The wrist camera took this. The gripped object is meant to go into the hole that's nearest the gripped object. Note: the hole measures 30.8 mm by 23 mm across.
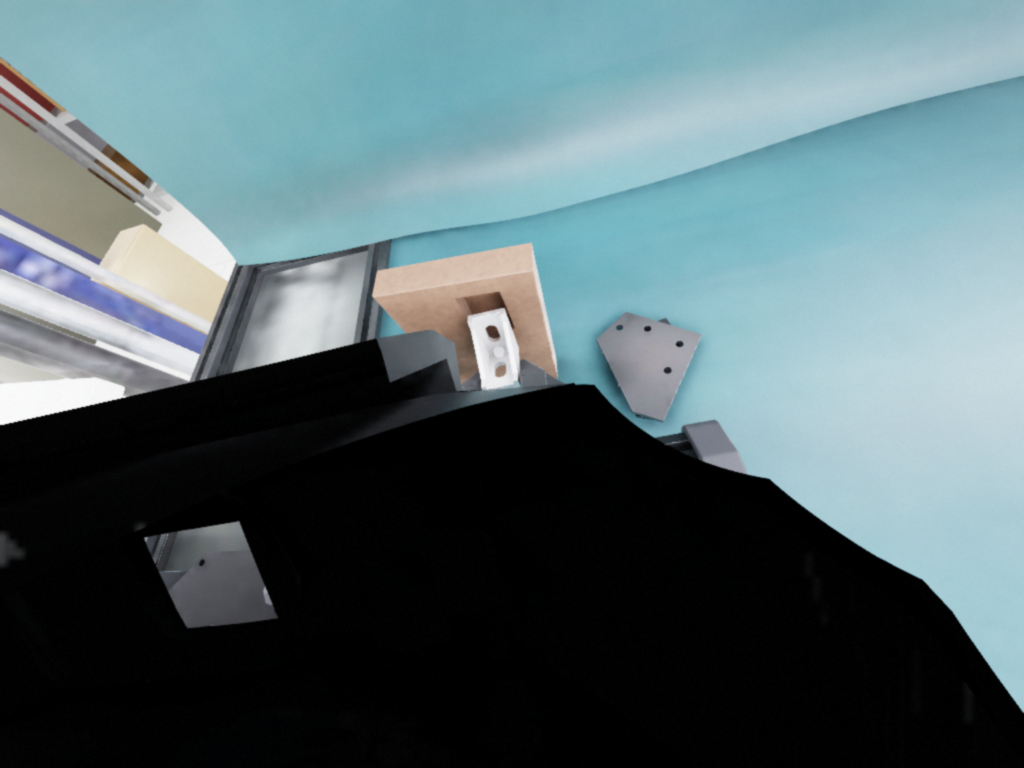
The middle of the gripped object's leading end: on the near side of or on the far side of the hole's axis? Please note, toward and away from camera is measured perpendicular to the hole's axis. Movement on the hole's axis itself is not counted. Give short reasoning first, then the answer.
Leading end at (493, 333), hole at (486, 314)
Gap along the axis ≈ 6.6 mm
Pushed straight in, it lands at (494, 322)
Its miss has a component of 7.7 px to the far side
Scale that way ≈ 1.15 px/mm
Offset = 7.7 / 1.15 = 6.7 mm
So: far side
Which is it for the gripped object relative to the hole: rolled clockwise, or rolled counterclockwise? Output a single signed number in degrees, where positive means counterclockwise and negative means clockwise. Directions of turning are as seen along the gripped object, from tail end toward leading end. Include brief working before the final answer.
Across its leading end, its midline runs from (475, 337) to (512, 328)
Matched to the hole, that would run from (475, 336) to (512, 329)
So it's rolled about 2° counterclockwise
So: +2
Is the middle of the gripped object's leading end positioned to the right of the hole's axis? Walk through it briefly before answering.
Leading end at (493, 333), hole at (486, 314)
Gap along the axis ≈ 6.6 mm
Pushed straight in, it lands at (494, 322)
Its miss has a component of 7.9 px right
Scale that way ≈ 1.95 px/mm
Offset = 7.9 / 1.95 = 4.1 mm
So: yes
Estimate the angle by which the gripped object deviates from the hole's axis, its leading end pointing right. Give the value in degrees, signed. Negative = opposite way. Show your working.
Leading end at (493, 333)
20 mm back along its center line: (493, 359)
If it were straight, that would be at (493, 367)
The difference has a component of 0.2 px right
At about 2.07 px/mm, that's 0.2 / 2.07 = 0.1 mm
Its tail end leans asin(0.1 / 20) = 0° that way
So: 0
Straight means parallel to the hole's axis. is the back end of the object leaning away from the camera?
no
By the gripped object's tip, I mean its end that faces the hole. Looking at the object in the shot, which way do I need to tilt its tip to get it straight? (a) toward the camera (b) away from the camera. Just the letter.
a
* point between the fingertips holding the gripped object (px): (505, 370)
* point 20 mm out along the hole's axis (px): (485, 348)
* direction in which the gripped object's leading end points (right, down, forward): [-0.04, -0.74, 0.67]
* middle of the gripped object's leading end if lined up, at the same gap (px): (486, 325)
